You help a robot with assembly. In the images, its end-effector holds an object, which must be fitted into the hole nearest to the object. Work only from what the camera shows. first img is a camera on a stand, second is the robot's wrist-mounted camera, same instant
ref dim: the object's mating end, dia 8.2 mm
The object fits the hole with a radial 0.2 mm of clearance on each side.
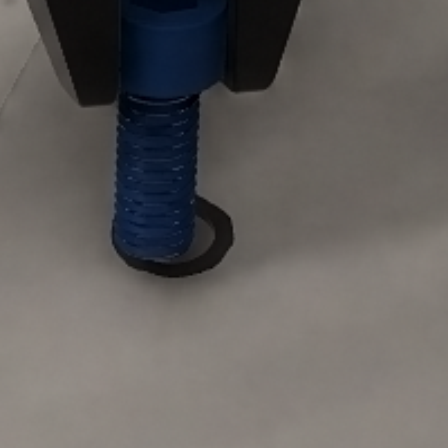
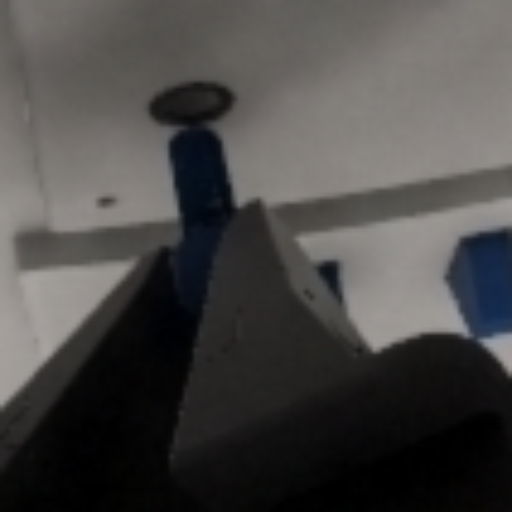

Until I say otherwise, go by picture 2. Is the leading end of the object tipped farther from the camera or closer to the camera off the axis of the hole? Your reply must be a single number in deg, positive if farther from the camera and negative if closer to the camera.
12
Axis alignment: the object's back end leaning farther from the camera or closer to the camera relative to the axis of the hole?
closer
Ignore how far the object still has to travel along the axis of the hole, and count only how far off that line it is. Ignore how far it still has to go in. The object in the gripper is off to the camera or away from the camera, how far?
Away from the camera, 5 mm.
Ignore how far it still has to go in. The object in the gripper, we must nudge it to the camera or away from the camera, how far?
To the camera, 5 mm.
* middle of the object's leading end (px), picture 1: [153, 241]
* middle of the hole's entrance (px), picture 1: [172, 233]
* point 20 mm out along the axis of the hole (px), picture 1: [168, 89]
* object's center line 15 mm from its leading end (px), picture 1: [159, 114]
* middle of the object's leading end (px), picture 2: [194, 143]
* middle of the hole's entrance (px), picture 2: [191, 105]
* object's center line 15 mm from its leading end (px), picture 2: [210, 220]
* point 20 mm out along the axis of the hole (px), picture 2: [214, 223]
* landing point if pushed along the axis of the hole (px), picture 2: [190, 122]
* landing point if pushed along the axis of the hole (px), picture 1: [154, 267]
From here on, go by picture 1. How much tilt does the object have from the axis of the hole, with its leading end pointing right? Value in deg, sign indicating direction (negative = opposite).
-4
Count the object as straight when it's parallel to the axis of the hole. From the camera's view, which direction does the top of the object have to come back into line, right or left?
Left
